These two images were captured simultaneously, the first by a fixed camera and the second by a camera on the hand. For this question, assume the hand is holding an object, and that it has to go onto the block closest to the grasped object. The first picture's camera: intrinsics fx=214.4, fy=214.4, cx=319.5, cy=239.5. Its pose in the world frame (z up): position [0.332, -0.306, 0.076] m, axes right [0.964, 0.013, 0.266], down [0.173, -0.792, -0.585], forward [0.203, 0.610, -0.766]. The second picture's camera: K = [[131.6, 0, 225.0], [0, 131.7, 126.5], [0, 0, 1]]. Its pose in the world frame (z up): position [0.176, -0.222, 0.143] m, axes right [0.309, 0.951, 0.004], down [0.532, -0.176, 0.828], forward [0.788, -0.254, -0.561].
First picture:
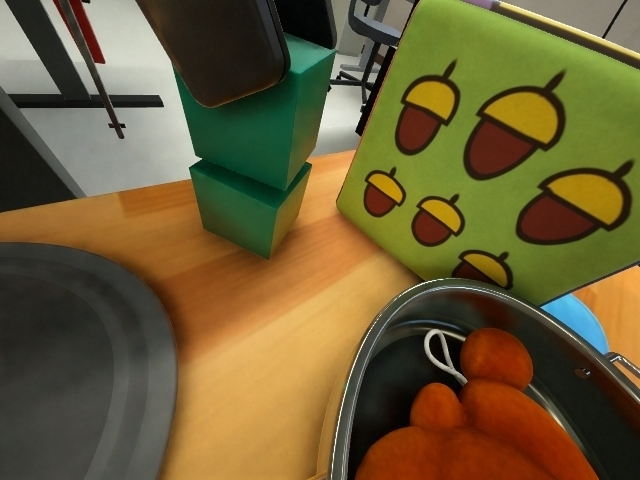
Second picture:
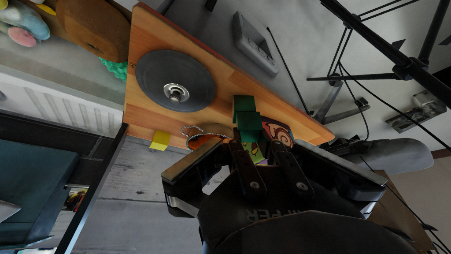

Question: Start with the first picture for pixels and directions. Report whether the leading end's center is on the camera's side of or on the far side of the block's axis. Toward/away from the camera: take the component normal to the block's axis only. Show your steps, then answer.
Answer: The first picture: leading end at (262, 151), block at (258, 165)
The second picture: leading end at (247, 118), block at (243, 117)
Let g be the gap along the axis, d the offset away from the first picture's camera, and s the offset to the right in the first picture
s ≈ 1.2 mm
In the first picture it looks 4.6 mm out along the axis: 0.81 g + 0.58 d - 0.01 s = 4.6
In the second picture it looks 4.3 mm across the axis (right is positive): 0.96 d + 0.28 s = 4.3
Solving: g = 2.7 mm, d = 4.1 mm
Answer: far side

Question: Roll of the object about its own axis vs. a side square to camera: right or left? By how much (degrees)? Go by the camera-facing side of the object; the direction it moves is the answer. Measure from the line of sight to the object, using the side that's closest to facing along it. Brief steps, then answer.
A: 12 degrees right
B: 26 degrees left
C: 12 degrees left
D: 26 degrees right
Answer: Across its leading end, its midline runs from (223, 136) to (302, 167)
Square to the camera, that would run from (216, 146) to (304, 156)
So it's rolled about 26° left
Answer: B

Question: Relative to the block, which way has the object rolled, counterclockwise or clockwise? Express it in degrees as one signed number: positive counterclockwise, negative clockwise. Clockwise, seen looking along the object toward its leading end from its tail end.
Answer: 3

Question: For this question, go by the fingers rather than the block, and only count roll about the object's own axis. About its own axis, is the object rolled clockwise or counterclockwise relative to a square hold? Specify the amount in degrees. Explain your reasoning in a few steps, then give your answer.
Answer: Across its leading end, its midline runs from (223, 136) to (302, 167)
Square in the fingers, that would run from (224, 135) to (301, 167)
So it's rolled about 2° counterclockwise
Answer: 2 degrees counterclockwise

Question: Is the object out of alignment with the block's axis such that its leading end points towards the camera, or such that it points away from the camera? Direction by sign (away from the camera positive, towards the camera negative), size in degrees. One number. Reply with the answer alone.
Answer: 0
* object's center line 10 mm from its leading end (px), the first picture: (263, 121)
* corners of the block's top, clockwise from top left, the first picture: (186, 167), (244, 131), (313, 164), (276, 210)
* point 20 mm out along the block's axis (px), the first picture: (261, 101)
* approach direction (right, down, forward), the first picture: [-0.27, 0.59, 0.77]
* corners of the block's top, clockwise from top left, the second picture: (234, 110), (256, 110), (252, 123), (232, 123)
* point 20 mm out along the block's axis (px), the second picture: (245, 129)
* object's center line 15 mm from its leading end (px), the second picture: (248, 127)
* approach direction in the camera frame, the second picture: [0.00, -0.83, 0.56]
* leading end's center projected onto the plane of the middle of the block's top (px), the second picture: (246, 117)
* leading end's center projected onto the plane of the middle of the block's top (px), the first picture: (262, 158)
